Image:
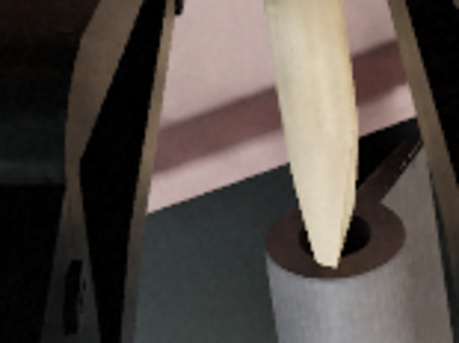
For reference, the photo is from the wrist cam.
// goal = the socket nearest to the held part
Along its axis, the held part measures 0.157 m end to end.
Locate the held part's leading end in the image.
(336, 235)
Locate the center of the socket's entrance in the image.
(334, 235)
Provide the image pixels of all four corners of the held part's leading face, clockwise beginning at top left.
(334, 202), (355, 206), (337, 270), (315, 265)
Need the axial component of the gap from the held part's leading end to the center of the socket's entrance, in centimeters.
0.34
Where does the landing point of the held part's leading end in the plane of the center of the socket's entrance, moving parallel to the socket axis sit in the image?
(338, 254)
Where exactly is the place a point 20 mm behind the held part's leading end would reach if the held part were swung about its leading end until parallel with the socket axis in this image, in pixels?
(319, 122)
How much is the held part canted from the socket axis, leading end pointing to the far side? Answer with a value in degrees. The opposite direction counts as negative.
18
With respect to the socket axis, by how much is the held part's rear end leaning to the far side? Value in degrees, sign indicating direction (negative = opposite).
-18
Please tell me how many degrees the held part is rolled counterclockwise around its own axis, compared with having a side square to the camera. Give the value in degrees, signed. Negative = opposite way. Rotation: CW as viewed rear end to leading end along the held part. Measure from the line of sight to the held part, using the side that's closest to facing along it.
-21
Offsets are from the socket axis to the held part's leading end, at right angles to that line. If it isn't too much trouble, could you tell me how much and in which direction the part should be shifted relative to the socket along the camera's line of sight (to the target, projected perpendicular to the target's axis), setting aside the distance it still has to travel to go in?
5.7 mm away from the camera
